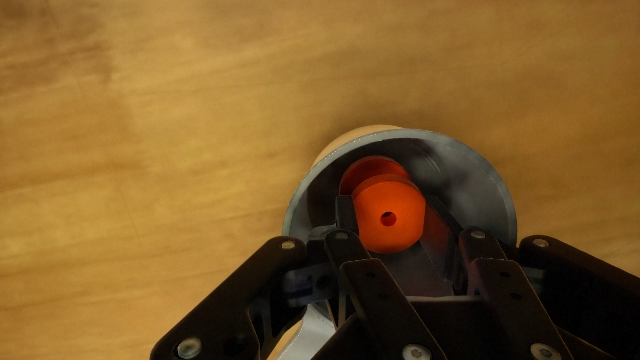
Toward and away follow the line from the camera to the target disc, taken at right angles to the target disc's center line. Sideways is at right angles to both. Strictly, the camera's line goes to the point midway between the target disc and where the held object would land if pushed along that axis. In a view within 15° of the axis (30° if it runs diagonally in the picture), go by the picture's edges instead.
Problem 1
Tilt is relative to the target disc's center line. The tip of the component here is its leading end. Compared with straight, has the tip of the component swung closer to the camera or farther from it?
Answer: closer
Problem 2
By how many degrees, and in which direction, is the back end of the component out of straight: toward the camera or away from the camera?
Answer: 4°, away from the camera
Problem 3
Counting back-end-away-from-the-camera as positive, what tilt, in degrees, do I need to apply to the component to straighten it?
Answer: -4 degrees
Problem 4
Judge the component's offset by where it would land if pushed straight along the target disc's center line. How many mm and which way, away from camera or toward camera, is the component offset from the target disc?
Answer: 6 mm away from the camera.
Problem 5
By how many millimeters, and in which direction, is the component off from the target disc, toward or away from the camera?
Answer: 6 mm away from the camera
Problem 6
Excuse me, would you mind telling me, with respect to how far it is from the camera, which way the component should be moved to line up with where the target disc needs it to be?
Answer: Nearer the camera
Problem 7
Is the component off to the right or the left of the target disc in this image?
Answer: The right
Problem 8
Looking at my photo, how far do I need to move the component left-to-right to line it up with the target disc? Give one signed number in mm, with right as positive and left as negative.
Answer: -1 mm
